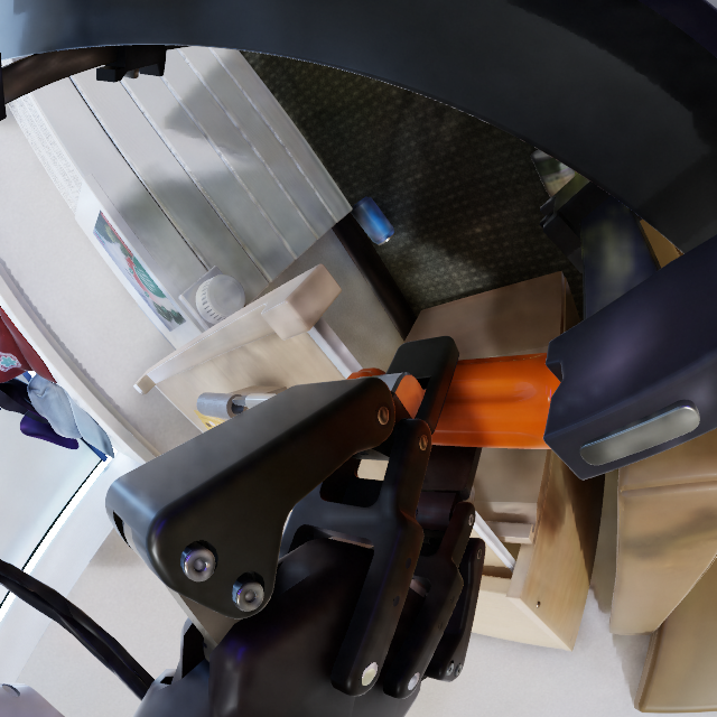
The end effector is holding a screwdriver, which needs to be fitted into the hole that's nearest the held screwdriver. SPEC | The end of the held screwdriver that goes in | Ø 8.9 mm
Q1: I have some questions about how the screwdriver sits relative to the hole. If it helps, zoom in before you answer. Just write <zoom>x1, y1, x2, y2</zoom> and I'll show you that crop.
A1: <zoom>200, 360, 320, 480</zoom>
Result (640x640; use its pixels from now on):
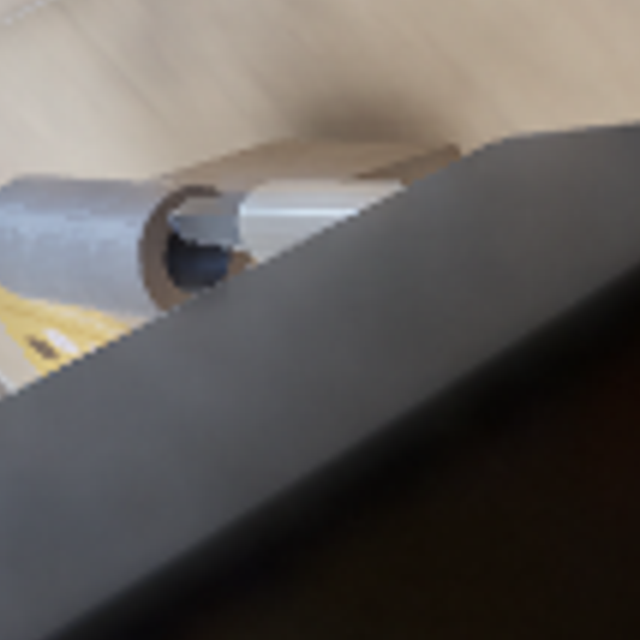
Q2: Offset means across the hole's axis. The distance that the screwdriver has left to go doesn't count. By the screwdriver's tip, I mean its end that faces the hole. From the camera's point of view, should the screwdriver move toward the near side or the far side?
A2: Toward the far side.
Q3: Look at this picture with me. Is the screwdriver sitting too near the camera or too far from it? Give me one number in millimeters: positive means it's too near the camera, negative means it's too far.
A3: +5 mm
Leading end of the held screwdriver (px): (175, 219)
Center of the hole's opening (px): (197, 255)
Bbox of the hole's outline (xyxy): [164, 215, 230, 295]
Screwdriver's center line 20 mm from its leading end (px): (263, 222)
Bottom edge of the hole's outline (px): (194, 295)
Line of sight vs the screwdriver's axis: 30 degrees
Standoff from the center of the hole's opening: 2 mm
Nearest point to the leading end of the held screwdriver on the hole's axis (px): (205, 256)
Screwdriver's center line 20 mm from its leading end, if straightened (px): (269, 227)
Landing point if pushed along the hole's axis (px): (167, 218)
